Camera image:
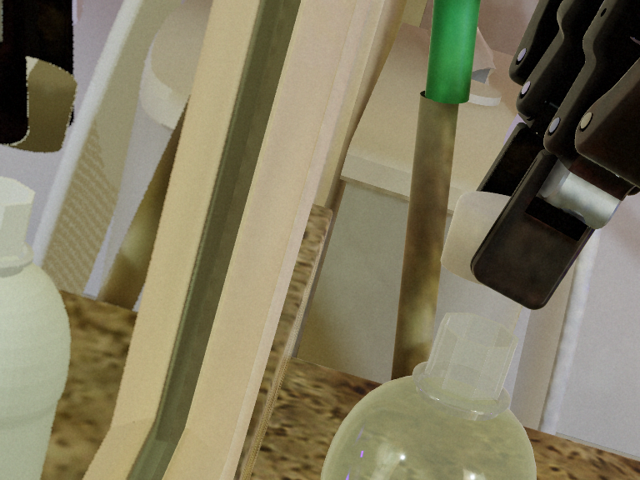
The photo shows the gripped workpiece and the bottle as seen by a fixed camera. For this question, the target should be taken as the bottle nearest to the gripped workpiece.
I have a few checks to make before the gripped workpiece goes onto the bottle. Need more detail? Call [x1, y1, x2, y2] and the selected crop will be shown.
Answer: [390, 210, 610, 430]
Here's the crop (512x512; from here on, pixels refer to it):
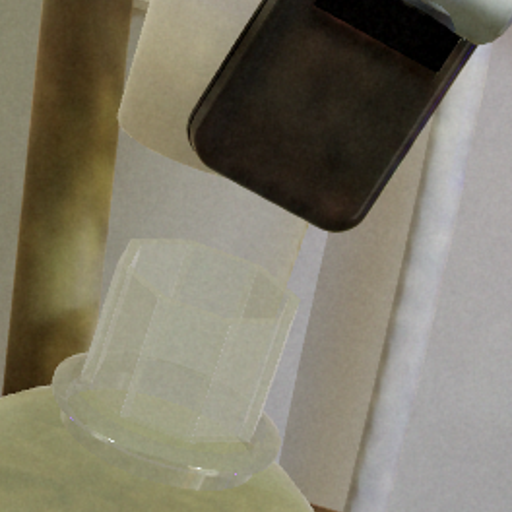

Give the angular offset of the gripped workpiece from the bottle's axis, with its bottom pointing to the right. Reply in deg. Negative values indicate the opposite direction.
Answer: +3.0

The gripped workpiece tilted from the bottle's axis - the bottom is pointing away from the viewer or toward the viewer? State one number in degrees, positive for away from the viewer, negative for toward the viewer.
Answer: -4.8

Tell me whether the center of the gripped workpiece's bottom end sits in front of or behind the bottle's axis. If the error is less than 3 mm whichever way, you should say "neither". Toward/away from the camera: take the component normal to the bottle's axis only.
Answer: in front

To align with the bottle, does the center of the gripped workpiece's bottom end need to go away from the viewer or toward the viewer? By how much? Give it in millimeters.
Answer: 5.2 mm away

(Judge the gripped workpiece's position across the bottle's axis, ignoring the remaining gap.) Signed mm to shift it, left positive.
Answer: -2.0 mm

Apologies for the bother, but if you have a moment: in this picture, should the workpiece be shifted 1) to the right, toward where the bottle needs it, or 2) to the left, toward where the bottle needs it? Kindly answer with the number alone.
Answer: 1

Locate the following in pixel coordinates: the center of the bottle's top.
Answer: (209, 280)

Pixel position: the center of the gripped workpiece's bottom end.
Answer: (235, 148)

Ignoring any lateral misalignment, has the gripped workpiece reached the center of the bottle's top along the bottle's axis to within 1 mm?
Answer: no

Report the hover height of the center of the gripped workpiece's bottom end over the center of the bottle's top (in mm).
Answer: 18.4

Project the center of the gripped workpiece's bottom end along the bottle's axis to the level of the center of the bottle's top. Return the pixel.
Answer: (188, 290)
